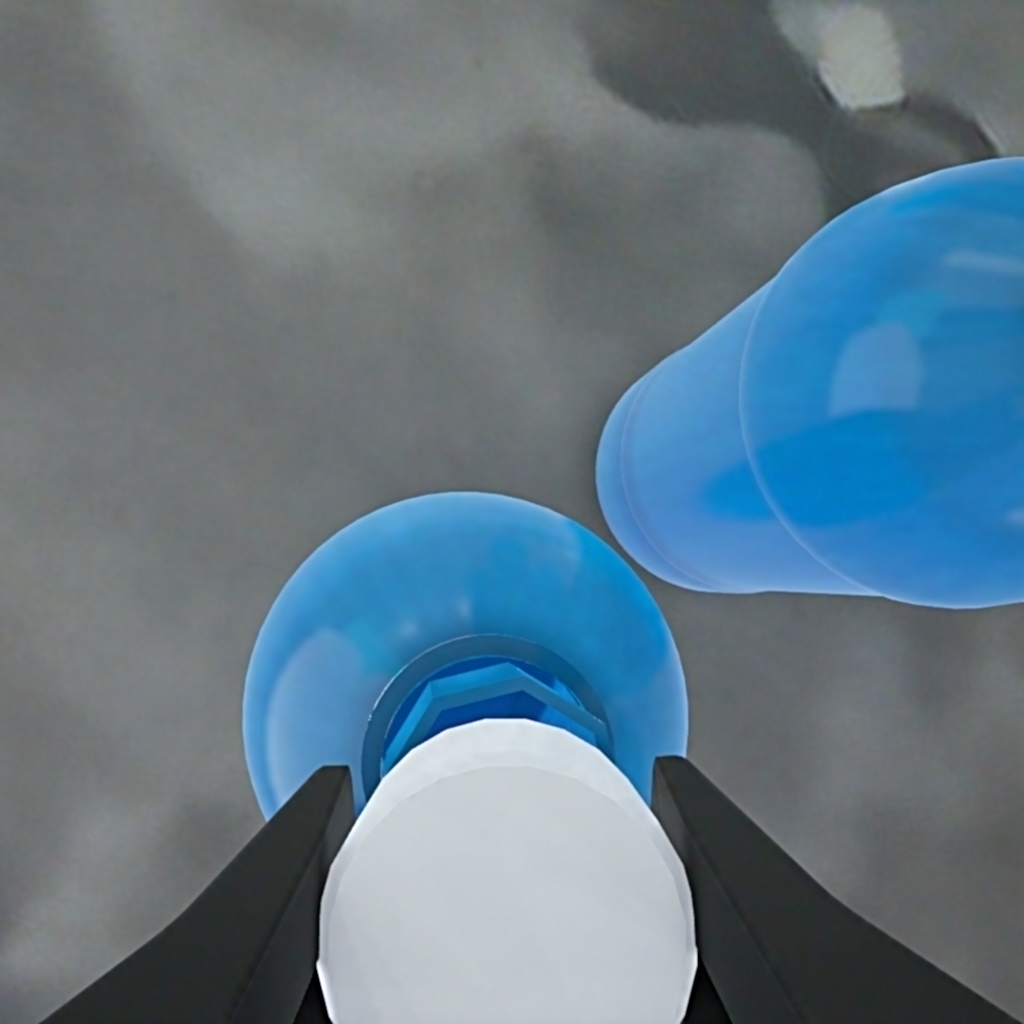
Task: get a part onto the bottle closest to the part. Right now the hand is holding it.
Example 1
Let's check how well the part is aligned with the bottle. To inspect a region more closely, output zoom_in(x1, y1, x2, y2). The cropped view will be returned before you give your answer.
zoom_in(350, 414, 960, 1024)
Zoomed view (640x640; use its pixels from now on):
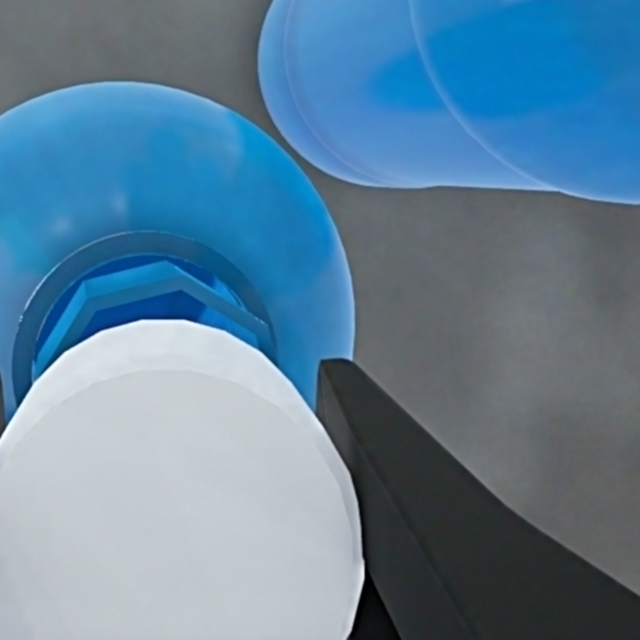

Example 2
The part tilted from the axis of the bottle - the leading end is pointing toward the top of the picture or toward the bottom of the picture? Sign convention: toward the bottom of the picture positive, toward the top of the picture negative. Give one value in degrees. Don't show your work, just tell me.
1

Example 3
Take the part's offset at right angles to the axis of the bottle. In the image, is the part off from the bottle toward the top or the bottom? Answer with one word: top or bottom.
bottom

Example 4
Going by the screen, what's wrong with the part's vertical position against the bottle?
It's low

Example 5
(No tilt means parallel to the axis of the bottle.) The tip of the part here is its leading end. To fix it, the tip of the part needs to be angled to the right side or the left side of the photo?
It needs to be angled to the left side.
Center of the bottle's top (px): [163, 403]
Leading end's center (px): [162, 482]
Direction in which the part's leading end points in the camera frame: [-0.01, 0.07, 1.00]
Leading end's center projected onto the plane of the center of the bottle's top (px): [160, 474]
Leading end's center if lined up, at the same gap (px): [165, 410]
